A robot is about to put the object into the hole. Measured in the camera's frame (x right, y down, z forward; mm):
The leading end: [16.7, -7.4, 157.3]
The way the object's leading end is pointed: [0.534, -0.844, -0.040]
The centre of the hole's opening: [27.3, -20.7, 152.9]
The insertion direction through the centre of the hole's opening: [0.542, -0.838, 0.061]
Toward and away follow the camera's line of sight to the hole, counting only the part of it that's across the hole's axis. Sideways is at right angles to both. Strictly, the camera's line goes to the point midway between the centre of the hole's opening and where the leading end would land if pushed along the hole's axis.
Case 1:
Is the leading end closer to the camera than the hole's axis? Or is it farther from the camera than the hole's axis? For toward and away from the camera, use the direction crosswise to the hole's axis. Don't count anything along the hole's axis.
farther

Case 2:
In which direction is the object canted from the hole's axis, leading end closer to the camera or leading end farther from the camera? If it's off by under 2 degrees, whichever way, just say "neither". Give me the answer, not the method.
closer

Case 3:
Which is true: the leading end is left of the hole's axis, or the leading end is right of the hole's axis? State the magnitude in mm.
2.1 mm left
